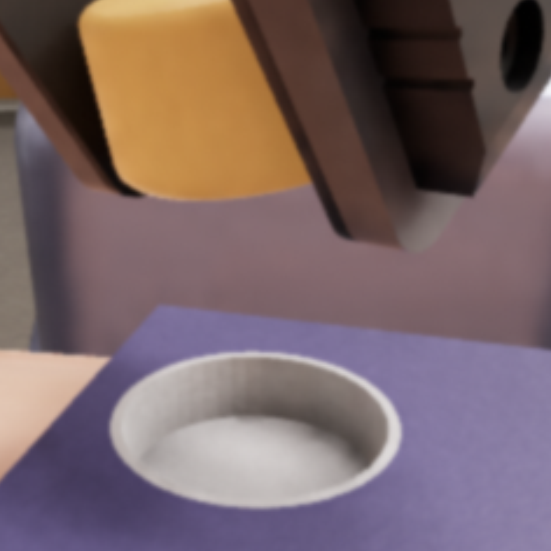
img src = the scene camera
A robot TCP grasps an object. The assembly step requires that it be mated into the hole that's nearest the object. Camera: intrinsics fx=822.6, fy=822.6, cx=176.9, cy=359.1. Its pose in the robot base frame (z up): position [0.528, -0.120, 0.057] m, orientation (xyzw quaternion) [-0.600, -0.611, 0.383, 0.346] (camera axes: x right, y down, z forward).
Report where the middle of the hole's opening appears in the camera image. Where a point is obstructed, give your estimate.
(253, 418)
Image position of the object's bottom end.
(263, 141)
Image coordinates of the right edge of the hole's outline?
(388, 420)
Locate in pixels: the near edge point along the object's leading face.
(266, 199)
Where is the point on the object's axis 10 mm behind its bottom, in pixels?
(246, 42)
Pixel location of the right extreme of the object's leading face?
(417, 113)
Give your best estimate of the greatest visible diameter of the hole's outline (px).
267
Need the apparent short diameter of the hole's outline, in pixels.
142
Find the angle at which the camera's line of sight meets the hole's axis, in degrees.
58.0
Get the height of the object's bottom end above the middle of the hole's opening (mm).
33.7
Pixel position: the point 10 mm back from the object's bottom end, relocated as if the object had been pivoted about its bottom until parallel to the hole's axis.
(264, 38)
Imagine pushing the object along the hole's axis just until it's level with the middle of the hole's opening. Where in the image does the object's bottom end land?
(259, 419)
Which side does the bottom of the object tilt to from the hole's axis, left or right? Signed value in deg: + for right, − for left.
10.0
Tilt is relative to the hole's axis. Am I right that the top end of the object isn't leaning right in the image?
Yes
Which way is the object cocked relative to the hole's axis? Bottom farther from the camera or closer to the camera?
Farther
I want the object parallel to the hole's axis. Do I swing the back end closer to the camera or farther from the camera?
Farther
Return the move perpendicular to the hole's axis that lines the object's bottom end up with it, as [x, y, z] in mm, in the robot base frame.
[-0.3, -0.8, 0.0]
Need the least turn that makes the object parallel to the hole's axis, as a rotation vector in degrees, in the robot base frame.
[-10, -5, 0]
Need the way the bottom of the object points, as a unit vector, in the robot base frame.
[-0.08, 0.18, -0.98]
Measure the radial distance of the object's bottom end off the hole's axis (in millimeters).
0.8
